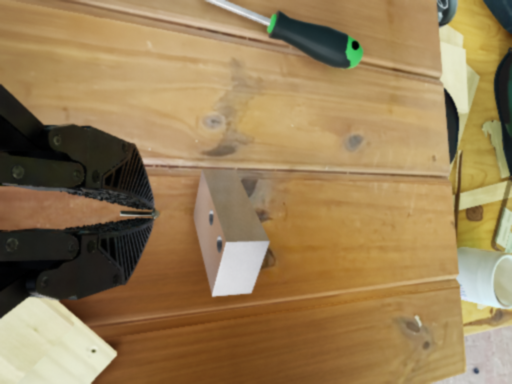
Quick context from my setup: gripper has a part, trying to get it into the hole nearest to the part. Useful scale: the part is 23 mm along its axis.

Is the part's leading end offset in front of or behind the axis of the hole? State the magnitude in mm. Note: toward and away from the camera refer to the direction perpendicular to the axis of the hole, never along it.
Hard to tell from this view: somewhere between 8 mm in front and 4 mm behind. I'd look again from closer, or from another side.
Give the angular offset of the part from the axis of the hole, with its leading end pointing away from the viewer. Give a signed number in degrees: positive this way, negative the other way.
-1
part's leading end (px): (159, 214)
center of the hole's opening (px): (211, 217)
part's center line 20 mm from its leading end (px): (125, 213)
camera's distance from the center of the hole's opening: 22.2 cm
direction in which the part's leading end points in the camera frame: [0.93, 0.04, 0.36]
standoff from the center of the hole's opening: 34 mm
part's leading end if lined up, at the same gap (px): (159, 216)
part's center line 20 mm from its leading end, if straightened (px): (125, 213)
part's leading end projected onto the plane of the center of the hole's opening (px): (212, 214)
